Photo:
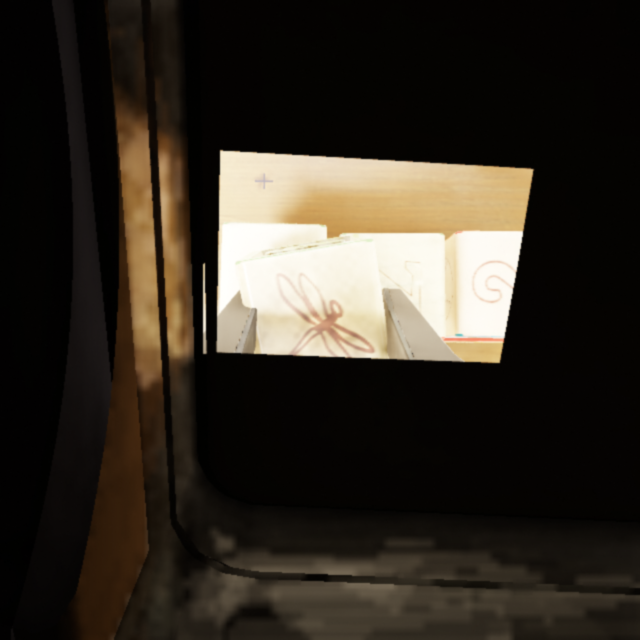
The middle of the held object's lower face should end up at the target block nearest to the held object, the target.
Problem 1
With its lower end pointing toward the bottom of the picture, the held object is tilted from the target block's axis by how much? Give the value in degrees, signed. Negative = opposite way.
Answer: -14.2
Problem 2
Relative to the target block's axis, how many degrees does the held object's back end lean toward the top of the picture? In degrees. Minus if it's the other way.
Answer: -14.2
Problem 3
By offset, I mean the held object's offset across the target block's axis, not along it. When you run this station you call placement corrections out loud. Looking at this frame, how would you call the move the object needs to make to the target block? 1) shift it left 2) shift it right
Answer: 1
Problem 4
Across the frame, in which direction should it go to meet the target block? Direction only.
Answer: left
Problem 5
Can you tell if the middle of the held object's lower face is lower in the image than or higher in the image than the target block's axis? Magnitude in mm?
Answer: lower, 6.7 mm
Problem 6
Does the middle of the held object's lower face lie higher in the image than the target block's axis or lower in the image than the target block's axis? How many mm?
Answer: lower, 6.7 mm
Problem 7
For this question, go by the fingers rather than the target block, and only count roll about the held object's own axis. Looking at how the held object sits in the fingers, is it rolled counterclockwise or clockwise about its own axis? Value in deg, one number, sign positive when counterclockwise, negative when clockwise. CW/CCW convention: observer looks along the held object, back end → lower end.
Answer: 12.0
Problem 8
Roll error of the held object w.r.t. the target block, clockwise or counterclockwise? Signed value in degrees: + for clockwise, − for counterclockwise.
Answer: -11.2
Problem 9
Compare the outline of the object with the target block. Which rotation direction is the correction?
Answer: Clockwise
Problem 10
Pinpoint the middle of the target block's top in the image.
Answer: (272, 275)
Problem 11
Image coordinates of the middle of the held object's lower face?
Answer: (315, 297)
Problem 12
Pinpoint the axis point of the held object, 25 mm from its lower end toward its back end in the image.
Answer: (315, 315)
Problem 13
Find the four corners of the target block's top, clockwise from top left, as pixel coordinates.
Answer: (222, 220), (325, 223), (322, 331), (218, 328)
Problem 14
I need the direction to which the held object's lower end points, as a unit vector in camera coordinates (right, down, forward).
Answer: [-0.01, -0.20, 0.98]
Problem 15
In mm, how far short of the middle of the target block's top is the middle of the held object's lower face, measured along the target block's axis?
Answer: Unclear from nearly end-on: probably 2 to 18 mm. A look from the side would settle it.
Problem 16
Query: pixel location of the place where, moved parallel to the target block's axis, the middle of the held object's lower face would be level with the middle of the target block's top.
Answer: (315, 299)
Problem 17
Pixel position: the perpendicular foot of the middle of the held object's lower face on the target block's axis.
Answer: (270, 273)
